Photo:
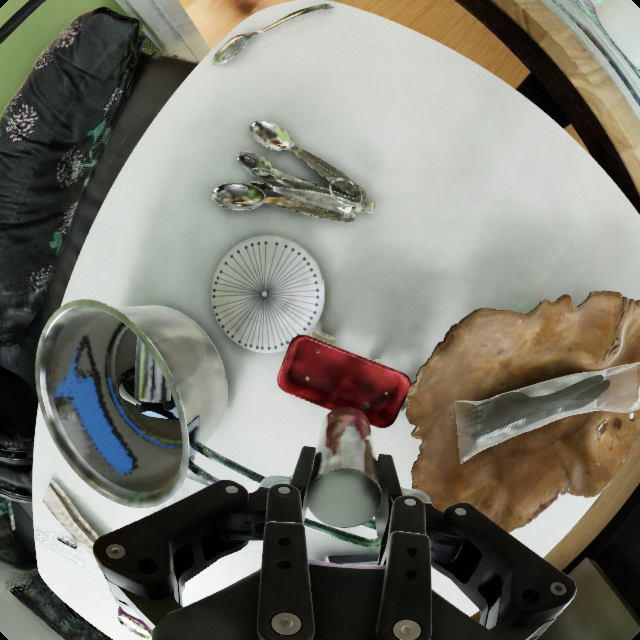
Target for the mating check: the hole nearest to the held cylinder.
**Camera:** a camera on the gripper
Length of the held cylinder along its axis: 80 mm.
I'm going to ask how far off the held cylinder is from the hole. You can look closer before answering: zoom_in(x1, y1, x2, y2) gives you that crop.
zoom_in(140, 280, 460, 600)
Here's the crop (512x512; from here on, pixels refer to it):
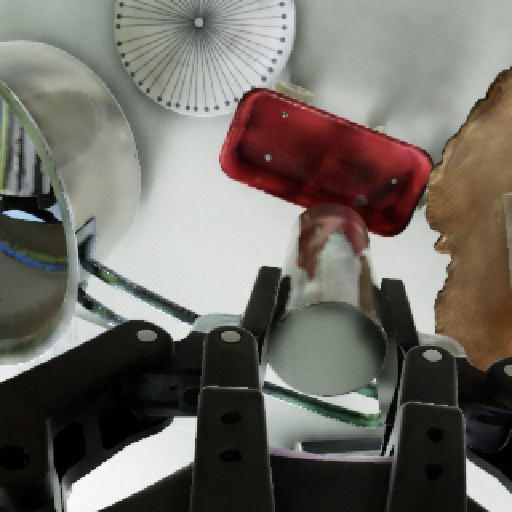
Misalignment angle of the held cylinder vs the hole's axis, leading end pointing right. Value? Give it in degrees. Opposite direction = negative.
0
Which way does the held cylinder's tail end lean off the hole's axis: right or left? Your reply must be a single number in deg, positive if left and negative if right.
0
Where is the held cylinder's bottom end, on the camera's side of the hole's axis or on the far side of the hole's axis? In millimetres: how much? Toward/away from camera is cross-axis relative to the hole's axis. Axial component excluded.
20.0 mm to the far side
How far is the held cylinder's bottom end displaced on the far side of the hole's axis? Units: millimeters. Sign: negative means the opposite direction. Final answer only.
20.0
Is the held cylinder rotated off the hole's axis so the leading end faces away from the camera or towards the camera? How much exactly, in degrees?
3 degrees away
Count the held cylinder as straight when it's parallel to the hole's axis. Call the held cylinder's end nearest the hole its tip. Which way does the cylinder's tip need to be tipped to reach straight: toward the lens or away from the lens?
Toward the lens, by 3°.
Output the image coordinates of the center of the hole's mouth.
(326, 166)
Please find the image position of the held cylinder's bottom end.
(329, 239)
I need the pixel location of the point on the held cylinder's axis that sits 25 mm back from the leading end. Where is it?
(328, 265)
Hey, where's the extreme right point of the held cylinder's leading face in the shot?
(368, 239)
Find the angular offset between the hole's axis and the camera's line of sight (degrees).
17
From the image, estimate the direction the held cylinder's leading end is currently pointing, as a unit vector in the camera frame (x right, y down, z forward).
[0.08, -0.04, 1.00]
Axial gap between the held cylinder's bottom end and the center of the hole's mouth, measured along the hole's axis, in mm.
Can't tell exactly at this size: about 25 to 49 mm. A closer look would settle it.
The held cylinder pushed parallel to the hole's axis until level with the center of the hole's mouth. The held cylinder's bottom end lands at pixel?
(329, 205)
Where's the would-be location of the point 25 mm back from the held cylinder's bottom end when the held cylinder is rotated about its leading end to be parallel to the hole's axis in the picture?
(328, 268)
